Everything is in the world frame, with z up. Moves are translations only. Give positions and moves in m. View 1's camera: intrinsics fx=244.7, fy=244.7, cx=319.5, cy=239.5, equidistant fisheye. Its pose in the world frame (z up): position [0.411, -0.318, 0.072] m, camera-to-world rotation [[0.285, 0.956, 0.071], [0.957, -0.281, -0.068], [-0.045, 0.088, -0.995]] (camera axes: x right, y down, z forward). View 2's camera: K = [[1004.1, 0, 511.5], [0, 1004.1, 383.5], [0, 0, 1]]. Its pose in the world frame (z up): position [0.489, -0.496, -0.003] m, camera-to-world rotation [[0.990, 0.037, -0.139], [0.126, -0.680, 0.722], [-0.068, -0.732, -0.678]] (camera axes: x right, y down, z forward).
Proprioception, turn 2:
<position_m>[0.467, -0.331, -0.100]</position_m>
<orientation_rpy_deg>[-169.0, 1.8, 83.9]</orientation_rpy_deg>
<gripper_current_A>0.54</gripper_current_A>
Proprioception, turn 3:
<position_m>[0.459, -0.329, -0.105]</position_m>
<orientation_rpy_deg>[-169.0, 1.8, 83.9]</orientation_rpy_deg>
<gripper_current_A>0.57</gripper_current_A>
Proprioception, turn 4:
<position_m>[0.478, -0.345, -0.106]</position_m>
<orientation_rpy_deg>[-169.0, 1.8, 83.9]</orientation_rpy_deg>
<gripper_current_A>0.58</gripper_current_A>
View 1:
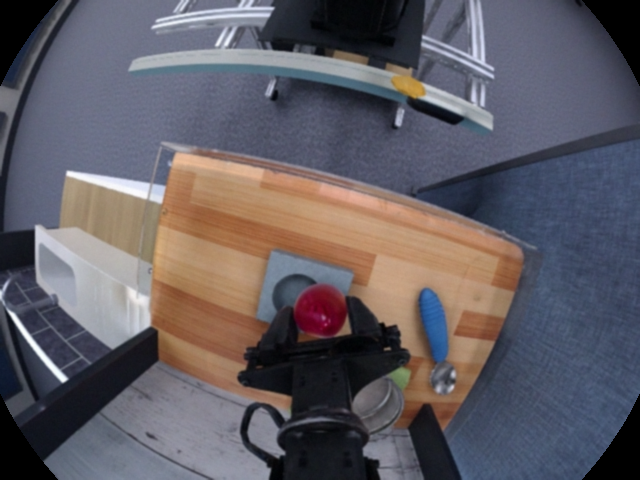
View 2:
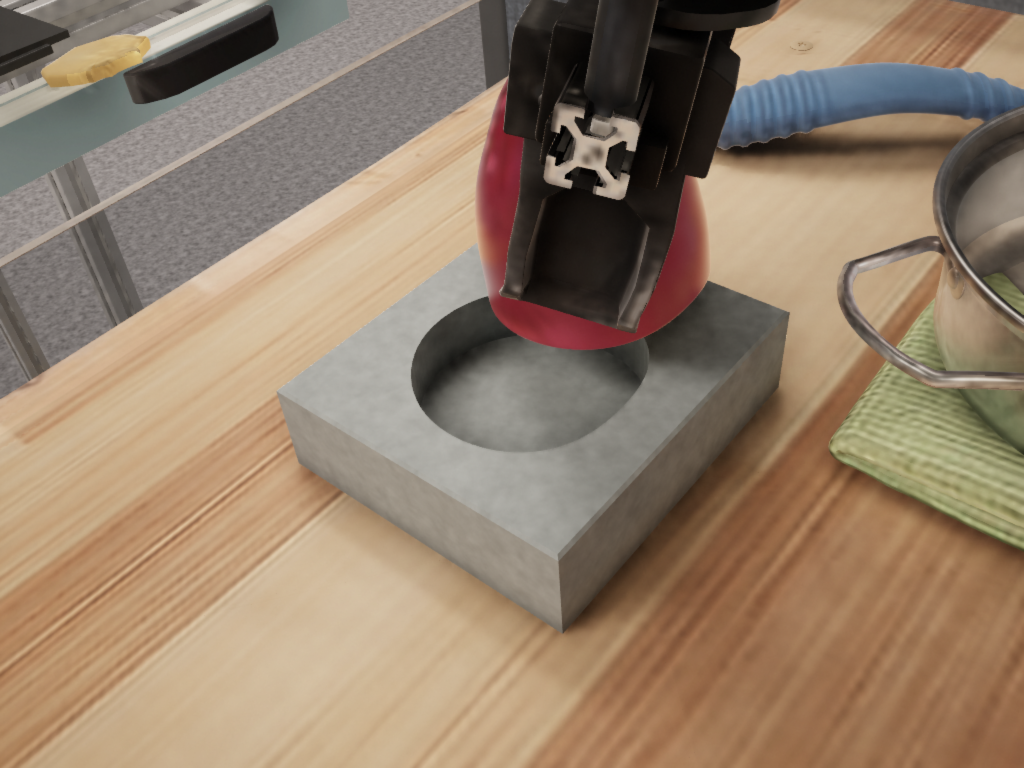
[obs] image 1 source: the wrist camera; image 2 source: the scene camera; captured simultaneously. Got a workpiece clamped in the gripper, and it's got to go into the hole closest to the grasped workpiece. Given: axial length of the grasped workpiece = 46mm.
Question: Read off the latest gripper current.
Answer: 0.58 A

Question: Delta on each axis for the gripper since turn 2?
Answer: [0.011, -0.014, -0.006]

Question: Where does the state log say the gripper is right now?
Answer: [0.478, -0.345, -0.106]
